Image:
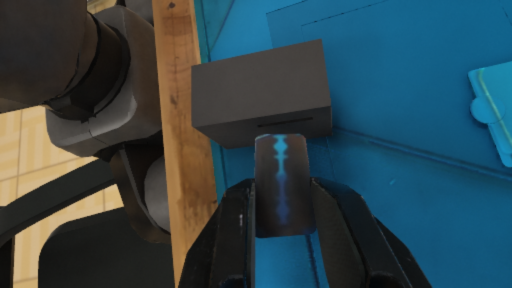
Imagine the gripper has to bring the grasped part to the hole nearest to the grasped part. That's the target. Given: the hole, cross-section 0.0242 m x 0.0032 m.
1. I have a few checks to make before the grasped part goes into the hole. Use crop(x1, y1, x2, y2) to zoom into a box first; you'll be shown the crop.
crop(200, 80, 380, 260)
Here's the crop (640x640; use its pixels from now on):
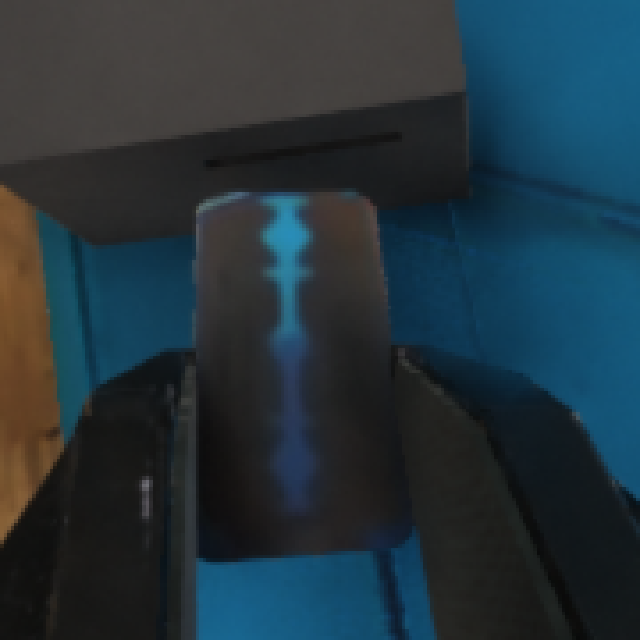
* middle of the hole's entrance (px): (300, 150)
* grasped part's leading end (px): (285, 192)
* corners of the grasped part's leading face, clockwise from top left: (201, 191), (370, 189), (369, 193), (201, 194)
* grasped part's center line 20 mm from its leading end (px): (291, 358)
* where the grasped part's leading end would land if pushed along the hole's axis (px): (280, 138)
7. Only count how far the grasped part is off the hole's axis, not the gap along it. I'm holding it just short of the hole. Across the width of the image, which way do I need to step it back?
To the right.
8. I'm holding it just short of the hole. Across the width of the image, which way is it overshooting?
To the left.
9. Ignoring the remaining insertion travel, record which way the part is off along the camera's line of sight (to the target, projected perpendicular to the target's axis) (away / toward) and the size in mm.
Toward, 5.1 mm
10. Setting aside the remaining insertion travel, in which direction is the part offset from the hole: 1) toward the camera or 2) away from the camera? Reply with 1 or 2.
1
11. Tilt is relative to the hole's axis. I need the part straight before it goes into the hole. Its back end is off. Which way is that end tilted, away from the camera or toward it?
Toward the camera.
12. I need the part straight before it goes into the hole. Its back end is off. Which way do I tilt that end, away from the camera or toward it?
Away from the camera.
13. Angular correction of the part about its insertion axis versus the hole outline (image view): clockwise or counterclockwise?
counterclockwise
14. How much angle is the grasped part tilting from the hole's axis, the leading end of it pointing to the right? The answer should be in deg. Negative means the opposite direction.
+3
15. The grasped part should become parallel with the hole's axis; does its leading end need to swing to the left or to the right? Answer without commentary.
left
